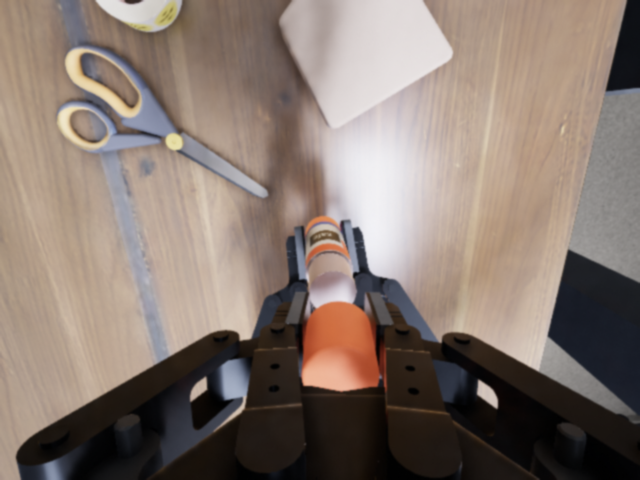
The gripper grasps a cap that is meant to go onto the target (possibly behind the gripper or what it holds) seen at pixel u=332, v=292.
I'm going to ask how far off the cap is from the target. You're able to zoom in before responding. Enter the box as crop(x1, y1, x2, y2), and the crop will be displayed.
crop(240, 220, 410, 390)
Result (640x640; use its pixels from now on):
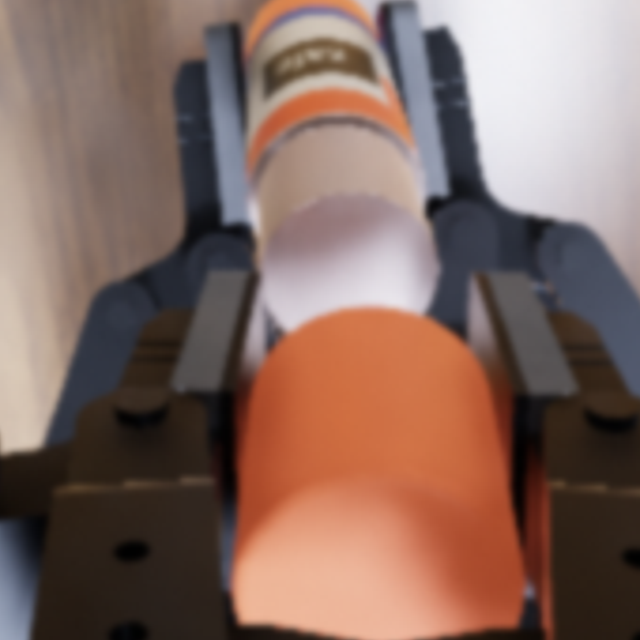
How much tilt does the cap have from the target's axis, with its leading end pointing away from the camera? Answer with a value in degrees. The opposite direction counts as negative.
1.2
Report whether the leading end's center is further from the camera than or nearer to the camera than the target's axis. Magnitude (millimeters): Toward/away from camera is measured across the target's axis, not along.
Further, 2.2 mm
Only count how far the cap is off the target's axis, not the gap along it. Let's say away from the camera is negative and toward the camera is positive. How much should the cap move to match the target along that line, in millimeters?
+2.2 mm
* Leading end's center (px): (370,412)
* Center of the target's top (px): (349,274)
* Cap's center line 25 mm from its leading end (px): (377,569)
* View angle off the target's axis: 28.8°
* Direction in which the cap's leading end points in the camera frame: [0.03, -0.32, 0.95]
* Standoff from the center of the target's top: 27.8 mm
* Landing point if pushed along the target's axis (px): (350,289)
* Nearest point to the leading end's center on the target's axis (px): (369,395)
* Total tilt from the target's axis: 4.0°
